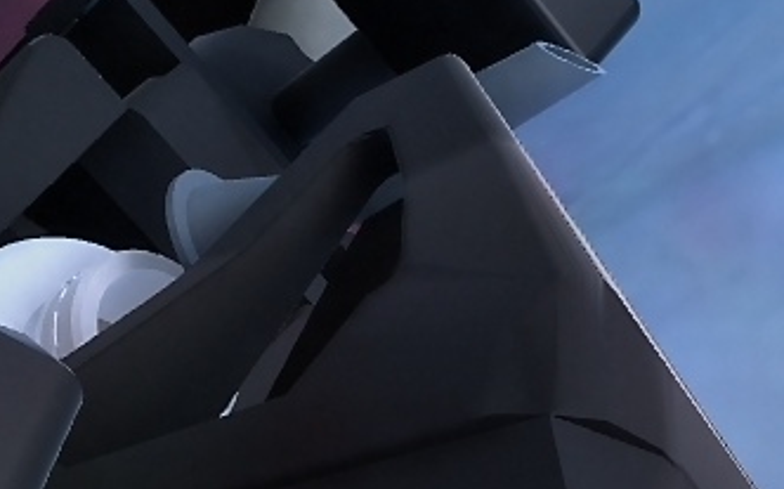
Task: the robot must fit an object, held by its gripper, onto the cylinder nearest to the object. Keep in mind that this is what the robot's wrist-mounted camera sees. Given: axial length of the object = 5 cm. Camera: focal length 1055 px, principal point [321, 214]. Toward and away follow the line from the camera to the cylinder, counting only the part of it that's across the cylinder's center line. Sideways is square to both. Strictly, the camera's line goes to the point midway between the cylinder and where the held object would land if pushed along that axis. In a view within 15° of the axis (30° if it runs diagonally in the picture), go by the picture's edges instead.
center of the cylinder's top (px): [164, 339]
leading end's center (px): [226, 254]
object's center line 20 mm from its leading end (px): [360, 177]
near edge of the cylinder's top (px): [96, 387]
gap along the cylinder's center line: 8.5 mm
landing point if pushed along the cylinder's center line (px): [185, 282]
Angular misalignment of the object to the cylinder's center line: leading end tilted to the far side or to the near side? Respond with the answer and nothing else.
near side
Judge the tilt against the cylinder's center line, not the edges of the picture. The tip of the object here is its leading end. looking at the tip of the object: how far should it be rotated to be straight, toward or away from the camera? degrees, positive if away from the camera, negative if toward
+15°
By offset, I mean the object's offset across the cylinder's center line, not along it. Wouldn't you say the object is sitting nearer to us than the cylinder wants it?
No
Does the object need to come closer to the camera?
Yes.
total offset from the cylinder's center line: 9.5 mm
